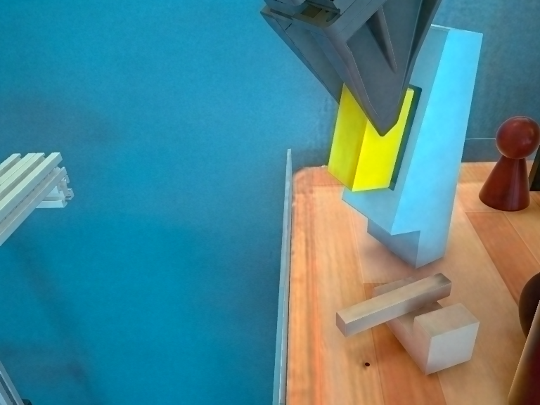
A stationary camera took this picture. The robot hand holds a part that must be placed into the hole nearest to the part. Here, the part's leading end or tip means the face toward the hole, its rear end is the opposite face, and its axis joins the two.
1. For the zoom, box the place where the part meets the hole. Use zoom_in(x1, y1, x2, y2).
zoom_in(210, 0, 450, 240)
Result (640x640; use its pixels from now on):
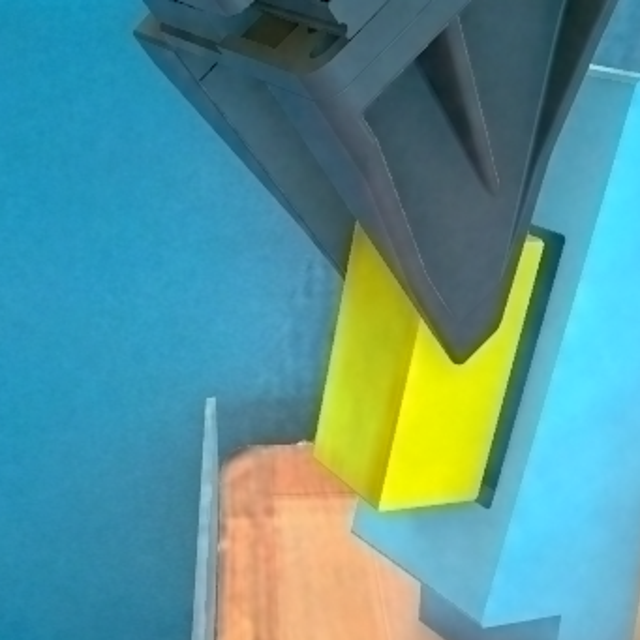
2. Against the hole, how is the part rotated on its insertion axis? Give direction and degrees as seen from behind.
Clockwise 2°
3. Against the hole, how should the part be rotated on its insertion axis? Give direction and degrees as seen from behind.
Anticlockwise 2°
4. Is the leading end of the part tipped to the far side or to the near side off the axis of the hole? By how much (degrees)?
4° to the near side
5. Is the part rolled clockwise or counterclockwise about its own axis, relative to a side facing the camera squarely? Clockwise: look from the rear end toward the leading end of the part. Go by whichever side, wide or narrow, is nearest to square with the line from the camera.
Clockwise
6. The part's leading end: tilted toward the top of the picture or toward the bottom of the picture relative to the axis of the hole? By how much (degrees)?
2° up
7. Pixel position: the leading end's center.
[470, 354]
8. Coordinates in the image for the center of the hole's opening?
[477, 357]
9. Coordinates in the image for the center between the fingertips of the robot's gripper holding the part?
[431, 316]
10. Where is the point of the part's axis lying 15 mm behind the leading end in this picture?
[416, 357]
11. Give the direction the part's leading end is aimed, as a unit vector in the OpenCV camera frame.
[0.90, -0.11, 0.41]
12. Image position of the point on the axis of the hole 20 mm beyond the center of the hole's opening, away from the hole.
[409, 359]
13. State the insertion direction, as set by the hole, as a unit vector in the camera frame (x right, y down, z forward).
[0.87, -0.09, 0.48]
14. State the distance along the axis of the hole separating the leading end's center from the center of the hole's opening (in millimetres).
2.6
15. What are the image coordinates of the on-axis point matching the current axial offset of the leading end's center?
[469, 357]
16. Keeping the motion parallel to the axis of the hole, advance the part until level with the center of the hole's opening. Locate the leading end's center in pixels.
[479, 353]
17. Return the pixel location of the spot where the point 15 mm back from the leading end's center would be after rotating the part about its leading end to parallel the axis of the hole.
[419, 355]
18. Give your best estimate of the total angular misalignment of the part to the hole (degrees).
5
